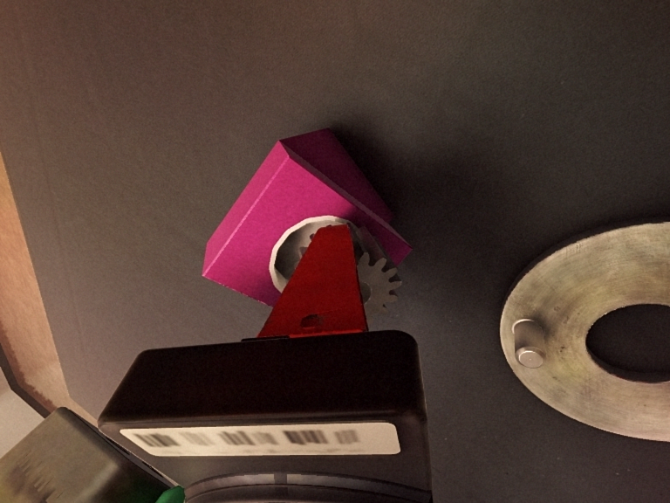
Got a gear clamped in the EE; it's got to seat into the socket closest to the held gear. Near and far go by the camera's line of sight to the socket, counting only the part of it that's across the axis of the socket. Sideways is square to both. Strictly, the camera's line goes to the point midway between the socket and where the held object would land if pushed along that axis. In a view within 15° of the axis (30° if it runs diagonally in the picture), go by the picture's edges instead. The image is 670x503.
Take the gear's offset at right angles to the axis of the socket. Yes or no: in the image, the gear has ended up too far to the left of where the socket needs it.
No
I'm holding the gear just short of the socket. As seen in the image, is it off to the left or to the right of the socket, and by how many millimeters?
To the right, 7.8 mm
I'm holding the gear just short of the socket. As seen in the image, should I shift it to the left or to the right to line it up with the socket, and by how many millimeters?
To the left, 7.8 mm
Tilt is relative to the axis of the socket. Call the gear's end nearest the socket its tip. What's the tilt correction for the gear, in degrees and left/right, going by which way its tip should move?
3° left
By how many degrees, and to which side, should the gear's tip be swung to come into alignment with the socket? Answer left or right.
3 degrees, left
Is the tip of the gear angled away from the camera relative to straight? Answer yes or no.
no
